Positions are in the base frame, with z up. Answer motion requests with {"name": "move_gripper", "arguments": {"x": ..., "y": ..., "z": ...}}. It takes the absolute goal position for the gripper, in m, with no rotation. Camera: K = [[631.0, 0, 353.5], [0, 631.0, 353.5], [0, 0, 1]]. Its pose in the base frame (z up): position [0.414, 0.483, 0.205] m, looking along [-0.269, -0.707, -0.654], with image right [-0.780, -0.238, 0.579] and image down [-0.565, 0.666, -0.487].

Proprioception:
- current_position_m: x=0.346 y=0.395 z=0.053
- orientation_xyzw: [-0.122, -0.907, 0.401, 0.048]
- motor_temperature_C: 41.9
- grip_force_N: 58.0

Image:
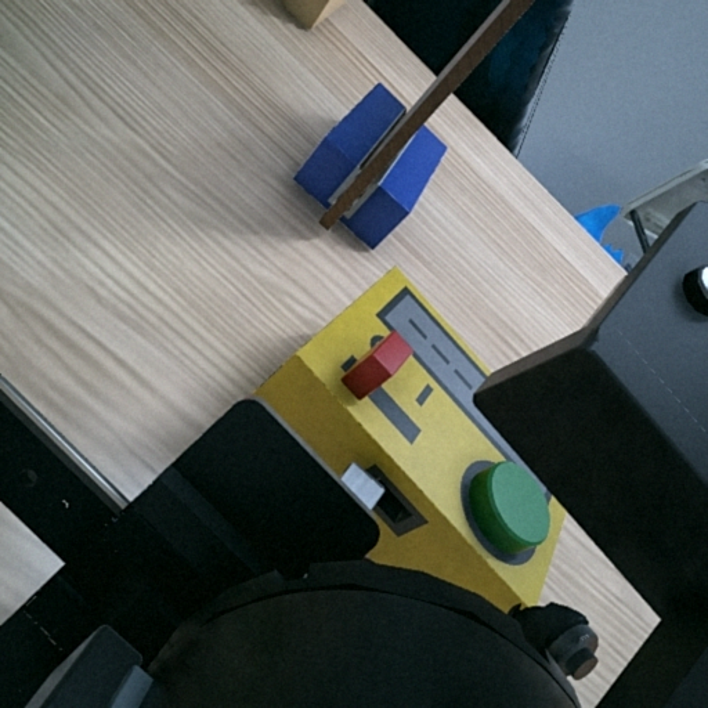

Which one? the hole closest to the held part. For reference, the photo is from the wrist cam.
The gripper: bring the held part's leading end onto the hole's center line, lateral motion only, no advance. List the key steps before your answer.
Now at x=0.346 y=0.395 z=0.053
Move by x=-0.010 y=0.003 z=-0.005
x: 0.346 - 0.010 = 0.336
y: 0.395 + 0.003 = 0.398
z: 0.053 - 0.005 = 0.048
Answer: {"name": "move_gripper", "arguments": {"x": 0.336, "y": 0.398, "z": 0.048}}
